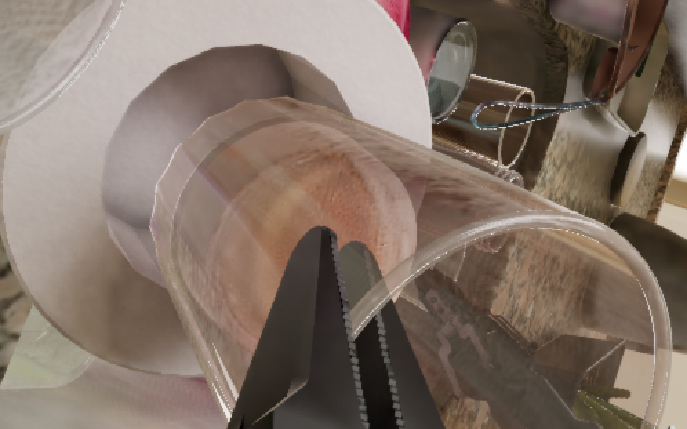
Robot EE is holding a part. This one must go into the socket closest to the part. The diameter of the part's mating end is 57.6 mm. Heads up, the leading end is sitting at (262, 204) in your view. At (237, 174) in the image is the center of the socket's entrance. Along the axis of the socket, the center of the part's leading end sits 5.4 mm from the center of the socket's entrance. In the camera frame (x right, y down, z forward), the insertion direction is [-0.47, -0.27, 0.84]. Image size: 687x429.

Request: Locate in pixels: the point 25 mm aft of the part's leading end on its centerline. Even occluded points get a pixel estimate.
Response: (307, 248)
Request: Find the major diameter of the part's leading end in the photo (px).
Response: 230 px
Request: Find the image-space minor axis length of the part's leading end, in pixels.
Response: 196 px
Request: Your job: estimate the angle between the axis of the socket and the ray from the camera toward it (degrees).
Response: 28°
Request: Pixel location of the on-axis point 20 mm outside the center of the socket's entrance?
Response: (270, 207)
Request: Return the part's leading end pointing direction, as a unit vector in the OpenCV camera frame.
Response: [-0.48, -0.26, 0.84]
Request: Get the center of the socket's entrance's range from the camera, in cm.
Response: 22.2 cm
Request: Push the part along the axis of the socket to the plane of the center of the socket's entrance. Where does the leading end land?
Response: (253, 196)
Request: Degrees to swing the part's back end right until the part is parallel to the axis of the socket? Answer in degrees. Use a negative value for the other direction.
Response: -1
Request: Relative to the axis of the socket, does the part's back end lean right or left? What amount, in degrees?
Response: Right, 1°
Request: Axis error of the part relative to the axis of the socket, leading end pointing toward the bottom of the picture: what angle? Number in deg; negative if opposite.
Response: 0
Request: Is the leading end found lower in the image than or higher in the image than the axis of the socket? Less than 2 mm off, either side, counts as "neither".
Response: Lower
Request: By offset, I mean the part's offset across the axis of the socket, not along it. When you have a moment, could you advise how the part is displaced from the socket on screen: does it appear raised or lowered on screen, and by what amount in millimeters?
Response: Lowered, 5.8 mm
